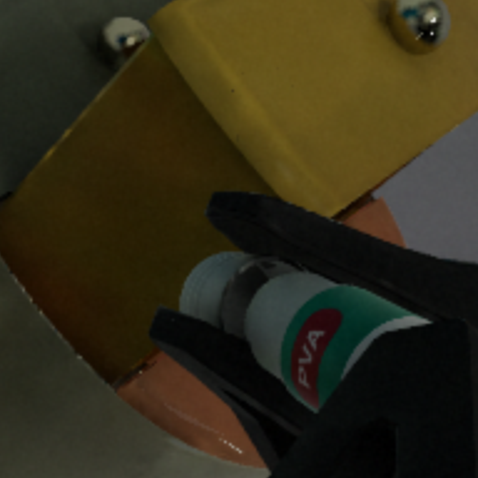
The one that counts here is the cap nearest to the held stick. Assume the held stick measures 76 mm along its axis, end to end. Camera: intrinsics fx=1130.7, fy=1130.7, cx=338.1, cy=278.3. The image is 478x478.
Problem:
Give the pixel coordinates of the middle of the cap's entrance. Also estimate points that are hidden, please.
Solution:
(271, 312)
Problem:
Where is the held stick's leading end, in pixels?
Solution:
(285, 318)
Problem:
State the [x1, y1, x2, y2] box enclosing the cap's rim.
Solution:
[222, 260, 318, 364]
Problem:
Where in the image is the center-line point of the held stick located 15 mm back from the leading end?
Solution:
(332, 345)
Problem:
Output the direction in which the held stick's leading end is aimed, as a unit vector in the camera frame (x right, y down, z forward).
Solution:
[-0.51, -0.25, 0.82]
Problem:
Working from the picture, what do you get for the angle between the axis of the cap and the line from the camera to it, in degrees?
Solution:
24°
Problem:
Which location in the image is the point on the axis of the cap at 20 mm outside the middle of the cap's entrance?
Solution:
(322, 322)
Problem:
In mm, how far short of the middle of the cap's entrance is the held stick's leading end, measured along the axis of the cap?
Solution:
10.0 mm
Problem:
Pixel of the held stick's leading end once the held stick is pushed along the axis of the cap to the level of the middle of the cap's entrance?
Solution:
(261, 313)
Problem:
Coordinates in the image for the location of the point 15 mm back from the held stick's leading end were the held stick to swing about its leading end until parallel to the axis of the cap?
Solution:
(326, 326)
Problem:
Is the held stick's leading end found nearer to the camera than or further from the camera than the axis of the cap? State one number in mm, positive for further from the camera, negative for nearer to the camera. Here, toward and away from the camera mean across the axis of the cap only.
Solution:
-1.7
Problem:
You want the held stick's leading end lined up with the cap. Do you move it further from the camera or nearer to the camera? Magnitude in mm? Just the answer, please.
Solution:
further, 1.7 mm
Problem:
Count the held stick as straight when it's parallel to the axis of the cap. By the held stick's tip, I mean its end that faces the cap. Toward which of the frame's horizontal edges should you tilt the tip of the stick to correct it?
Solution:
Toward the bottom edge
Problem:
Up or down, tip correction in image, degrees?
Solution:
Down 11°
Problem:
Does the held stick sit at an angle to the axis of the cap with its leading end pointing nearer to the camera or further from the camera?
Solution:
nearer
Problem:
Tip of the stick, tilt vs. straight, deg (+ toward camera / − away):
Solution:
7°
